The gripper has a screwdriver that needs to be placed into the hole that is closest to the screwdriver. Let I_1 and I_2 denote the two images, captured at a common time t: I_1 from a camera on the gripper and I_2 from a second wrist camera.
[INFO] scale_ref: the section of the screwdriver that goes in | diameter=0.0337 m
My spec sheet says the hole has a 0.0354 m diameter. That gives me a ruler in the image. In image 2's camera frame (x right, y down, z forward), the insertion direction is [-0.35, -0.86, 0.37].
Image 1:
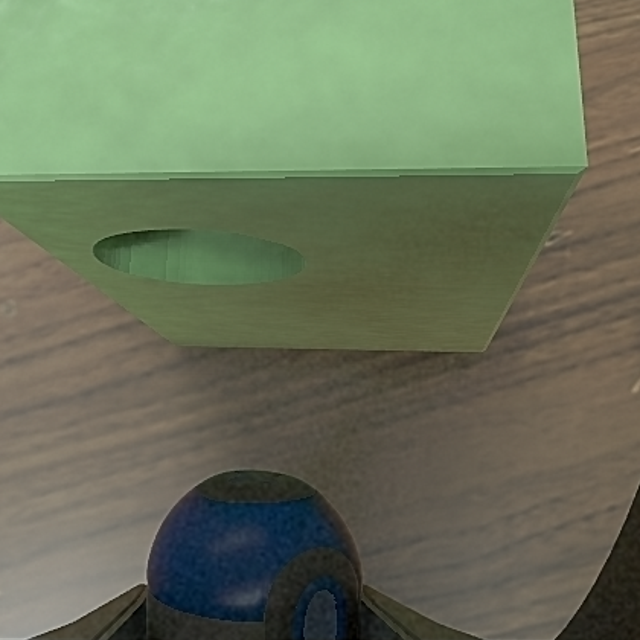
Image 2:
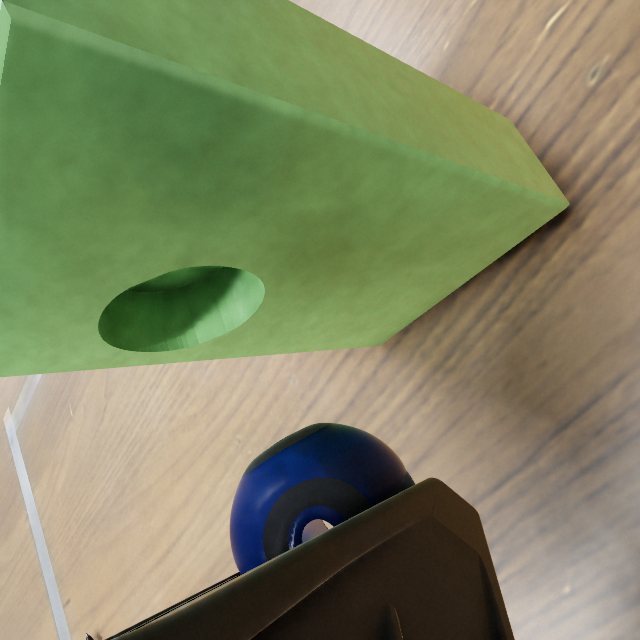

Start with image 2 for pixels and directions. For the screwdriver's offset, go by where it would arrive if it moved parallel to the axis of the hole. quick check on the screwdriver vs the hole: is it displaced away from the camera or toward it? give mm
toward the camera, 5.5 mm
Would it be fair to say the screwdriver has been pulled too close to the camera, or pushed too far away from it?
pulled
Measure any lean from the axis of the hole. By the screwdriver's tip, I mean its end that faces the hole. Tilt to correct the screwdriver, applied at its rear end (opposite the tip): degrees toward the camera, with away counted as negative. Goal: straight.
9°
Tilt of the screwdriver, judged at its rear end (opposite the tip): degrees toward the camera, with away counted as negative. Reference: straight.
-9°
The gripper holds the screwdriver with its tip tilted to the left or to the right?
The tip is tilted to the left.
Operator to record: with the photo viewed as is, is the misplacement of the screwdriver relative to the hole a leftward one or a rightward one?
Rightward
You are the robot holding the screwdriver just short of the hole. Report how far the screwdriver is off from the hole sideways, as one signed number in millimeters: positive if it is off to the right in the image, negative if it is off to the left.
+10.3 mm
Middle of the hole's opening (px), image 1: (199, 260)
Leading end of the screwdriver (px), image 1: (256, 475)
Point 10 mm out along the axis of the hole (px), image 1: (195, 319)
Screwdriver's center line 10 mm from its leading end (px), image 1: (255, 540)
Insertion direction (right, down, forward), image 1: [0.05, -0.94, 0.33]
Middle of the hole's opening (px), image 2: (186, 313)
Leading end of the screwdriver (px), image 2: (281, 439)
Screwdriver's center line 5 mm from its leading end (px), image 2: (294, 463)
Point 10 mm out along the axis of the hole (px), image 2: (198, 354)
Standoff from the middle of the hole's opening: 33.7 mm
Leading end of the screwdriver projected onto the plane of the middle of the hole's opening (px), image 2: (229, 288)
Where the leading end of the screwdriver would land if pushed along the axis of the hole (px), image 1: (264, 268)
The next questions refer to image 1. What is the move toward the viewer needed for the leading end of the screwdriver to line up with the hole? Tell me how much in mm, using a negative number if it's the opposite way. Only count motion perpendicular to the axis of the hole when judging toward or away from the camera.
3.7
